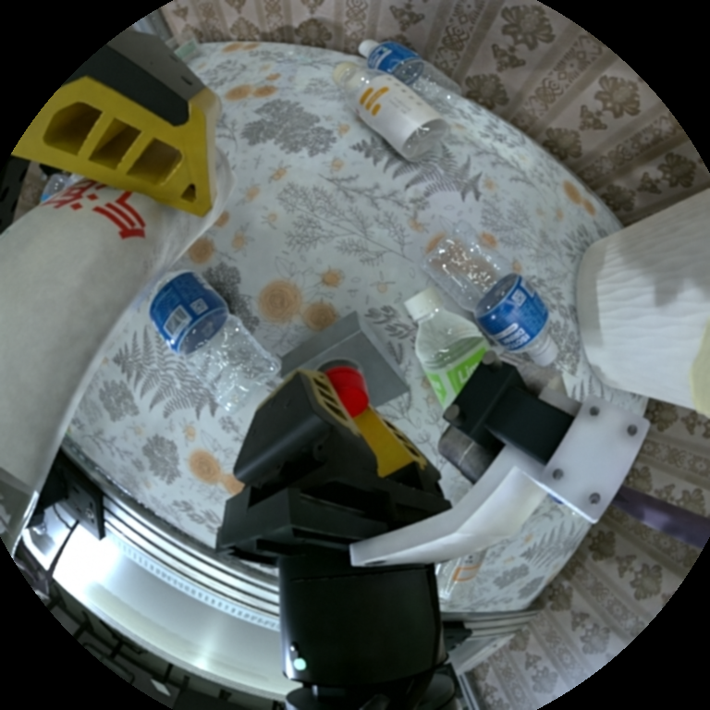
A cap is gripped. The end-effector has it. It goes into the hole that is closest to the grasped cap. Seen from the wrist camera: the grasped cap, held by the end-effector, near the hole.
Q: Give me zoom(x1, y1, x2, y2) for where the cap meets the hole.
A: zoom(260, 300, 400, 440)
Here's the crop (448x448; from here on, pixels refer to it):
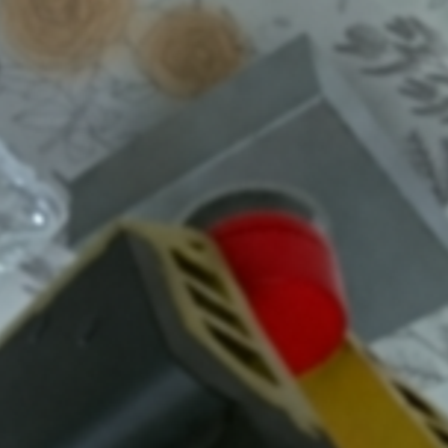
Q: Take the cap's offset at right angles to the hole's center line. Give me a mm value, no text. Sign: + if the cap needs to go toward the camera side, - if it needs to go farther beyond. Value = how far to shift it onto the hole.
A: -12.9
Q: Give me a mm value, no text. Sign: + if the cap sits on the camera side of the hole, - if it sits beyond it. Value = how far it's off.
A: 12.9
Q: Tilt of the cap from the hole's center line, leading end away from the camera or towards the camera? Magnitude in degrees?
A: away, 4°
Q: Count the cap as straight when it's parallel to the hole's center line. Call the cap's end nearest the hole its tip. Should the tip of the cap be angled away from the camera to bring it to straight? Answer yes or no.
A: no
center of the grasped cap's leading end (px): [258, 271]
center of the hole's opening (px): [250, 243]
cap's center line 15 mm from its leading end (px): [266, 330]
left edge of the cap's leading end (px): [181, 281]
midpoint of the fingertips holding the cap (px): [245, 294]
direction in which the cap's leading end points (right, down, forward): [-0.14, -0.62, 0.77]
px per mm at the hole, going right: 4.6
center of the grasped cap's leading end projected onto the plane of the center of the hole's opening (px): [247, 200]
